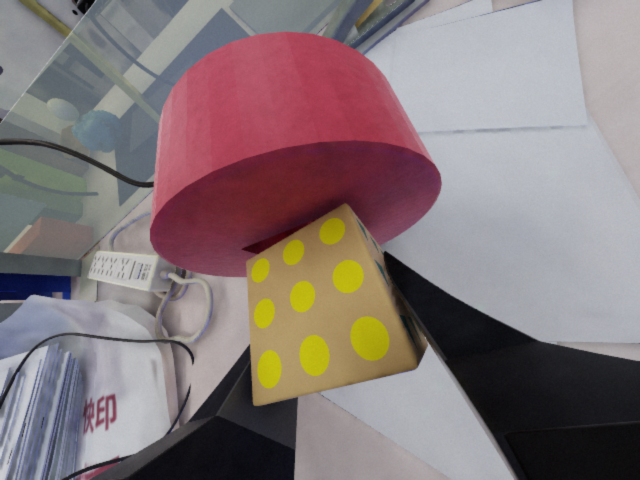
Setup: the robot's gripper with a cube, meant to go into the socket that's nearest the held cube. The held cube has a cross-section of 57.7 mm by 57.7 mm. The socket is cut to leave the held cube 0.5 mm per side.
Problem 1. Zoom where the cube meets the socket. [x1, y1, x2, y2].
[170, 100, 500, 430]
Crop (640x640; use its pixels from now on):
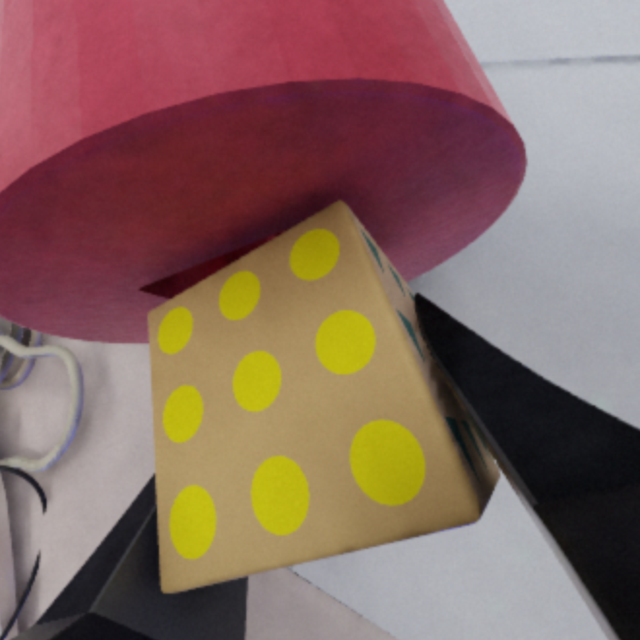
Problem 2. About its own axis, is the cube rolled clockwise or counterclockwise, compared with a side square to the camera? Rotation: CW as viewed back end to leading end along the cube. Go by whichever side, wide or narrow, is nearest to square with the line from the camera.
counterclockwise
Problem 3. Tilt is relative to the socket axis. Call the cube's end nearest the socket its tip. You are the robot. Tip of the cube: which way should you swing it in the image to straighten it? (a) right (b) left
a
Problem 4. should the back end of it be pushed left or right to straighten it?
left
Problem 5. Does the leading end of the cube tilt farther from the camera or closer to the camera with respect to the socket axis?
farther
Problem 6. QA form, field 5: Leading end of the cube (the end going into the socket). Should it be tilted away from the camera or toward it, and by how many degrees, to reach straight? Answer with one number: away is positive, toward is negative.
-11°
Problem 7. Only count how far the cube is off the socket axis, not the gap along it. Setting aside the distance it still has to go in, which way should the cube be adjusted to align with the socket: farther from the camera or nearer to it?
Farther
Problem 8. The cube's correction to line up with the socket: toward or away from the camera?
Away
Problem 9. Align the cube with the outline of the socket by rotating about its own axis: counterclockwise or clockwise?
clockwise
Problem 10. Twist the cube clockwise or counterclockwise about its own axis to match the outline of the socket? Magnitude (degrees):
7° clockwise
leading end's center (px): [293, 296]
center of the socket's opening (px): [272, 279]
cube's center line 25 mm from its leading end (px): [317, 378]
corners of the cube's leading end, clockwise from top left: [144, 310], [340, 194], [408, 284], [267, 350]
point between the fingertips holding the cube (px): [321, 363]
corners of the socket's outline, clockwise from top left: [135, 289], [333, 210], [372, 272], [238, 317]
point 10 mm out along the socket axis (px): [278, 308]
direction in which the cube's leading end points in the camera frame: [-0.24, -0.82, 0.52]
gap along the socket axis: 10.0 mm
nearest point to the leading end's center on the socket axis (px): [278, 308]
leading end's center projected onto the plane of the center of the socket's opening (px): [285, 265]
